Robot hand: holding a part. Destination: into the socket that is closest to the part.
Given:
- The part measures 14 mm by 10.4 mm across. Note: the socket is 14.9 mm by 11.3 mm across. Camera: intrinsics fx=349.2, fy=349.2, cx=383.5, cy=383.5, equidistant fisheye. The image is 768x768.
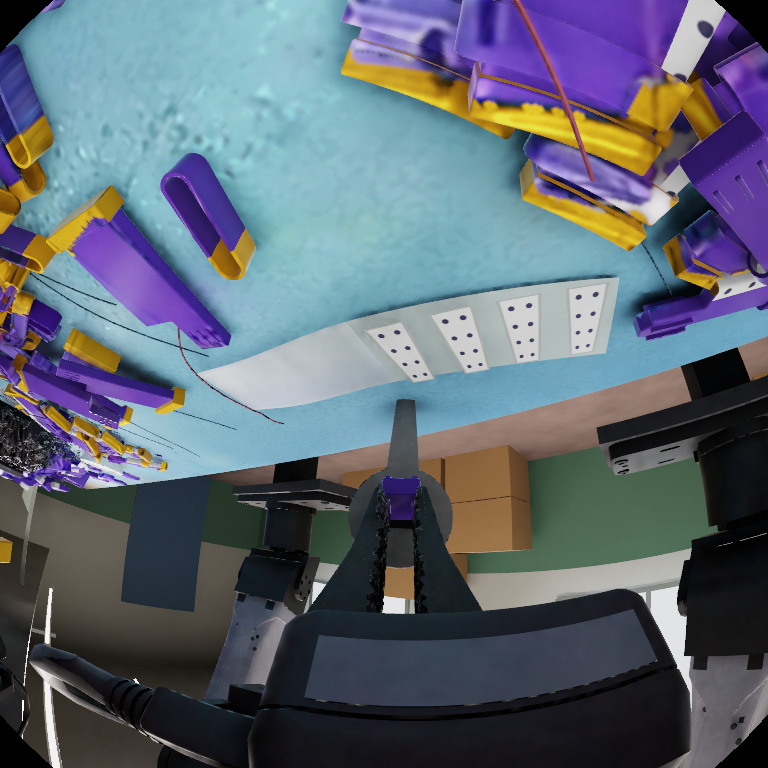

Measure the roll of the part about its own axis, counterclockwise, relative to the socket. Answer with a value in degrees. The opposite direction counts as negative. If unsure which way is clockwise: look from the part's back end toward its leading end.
1

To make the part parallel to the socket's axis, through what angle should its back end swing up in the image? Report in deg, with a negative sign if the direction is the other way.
-18

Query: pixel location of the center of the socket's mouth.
(400, 516)

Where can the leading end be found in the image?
(401, 512)

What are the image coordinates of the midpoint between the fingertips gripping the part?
(401, 491)

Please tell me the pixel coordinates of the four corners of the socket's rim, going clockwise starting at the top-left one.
(385, 504), (416, 505), (415, 528), (384, 527)

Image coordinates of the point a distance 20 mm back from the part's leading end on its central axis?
(401, 490)

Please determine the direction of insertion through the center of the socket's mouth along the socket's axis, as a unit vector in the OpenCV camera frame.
[0.05, 0.47, 0.88]

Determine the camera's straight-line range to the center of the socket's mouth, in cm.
17.1 cm

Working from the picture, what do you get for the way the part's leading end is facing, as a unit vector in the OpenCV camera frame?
[0.05, 0.72, 0.69]

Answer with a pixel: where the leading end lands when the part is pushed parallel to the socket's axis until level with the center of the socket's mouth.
(401, 518)
